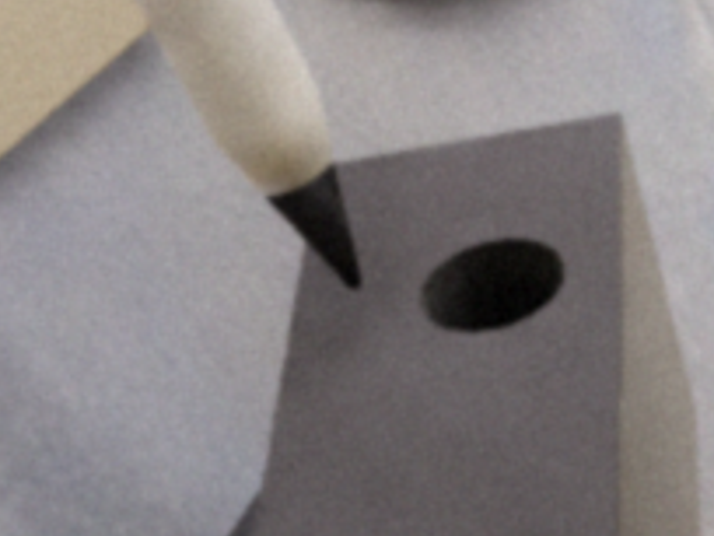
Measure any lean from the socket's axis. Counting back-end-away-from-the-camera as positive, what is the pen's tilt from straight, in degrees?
10 degrees
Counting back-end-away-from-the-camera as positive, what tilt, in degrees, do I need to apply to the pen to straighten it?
-10 degrees
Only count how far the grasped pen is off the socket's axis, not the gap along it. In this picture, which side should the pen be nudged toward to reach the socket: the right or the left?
It should be nudged toward the right.
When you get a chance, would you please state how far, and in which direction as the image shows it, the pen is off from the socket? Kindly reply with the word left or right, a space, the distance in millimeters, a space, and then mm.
left 11 mm
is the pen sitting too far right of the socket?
no
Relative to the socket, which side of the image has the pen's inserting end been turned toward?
Right
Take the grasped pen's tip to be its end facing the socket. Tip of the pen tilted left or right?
Right
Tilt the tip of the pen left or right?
Left
